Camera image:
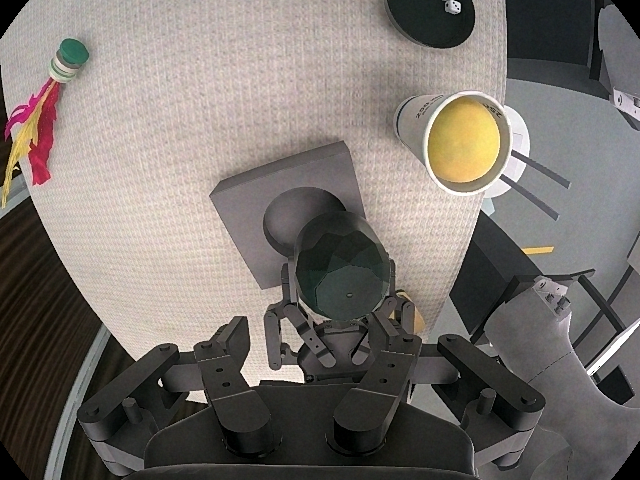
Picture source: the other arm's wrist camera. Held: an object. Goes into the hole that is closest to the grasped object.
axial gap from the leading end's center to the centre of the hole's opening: 13.8 mm
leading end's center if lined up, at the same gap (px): [306, 235]
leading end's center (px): [337, 251]
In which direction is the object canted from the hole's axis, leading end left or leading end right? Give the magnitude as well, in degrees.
left, 1 degree
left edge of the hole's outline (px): [263, 231]
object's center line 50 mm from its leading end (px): [345, 282]
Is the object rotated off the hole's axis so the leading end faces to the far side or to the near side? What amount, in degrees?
far side, 11 degrees
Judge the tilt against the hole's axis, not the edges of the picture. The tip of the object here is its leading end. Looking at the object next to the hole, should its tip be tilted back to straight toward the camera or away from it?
Its tip should be tilted back toward the camera.
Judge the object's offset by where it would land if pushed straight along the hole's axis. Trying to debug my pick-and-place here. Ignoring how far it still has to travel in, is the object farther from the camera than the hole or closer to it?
Farther
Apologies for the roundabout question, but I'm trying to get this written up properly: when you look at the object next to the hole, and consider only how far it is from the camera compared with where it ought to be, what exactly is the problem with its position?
It's too far from the camera
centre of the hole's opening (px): [306, 227]
